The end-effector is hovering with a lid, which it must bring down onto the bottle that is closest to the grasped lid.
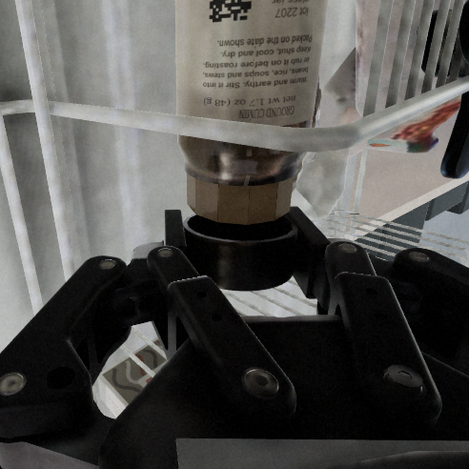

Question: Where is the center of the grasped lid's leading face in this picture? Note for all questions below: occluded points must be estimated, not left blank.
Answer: (238, 223)
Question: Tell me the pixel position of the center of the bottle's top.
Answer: (237, 202)
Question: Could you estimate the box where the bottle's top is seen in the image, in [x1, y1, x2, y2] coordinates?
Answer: [188, 185, 289, 224]
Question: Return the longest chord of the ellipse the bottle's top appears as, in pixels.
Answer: 102 px
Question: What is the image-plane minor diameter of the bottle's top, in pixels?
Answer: 39 px
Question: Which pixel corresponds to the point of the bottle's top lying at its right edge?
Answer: (290, 204)
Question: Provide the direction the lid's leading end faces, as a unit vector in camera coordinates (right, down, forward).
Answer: [-0.03, -0.96, -0.27]
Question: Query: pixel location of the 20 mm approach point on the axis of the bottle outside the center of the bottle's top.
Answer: (235, 247)
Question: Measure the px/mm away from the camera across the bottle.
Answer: 1.0
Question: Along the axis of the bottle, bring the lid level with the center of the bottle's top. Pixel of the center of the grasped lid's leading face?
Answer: (239, 202)
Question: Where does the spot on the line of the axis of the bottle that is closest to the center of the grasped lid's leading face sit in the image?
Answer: (236, 223)
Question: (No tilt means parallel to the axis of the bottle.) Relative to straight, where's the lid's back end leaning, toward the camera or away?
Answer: It's leaning toward the camera.
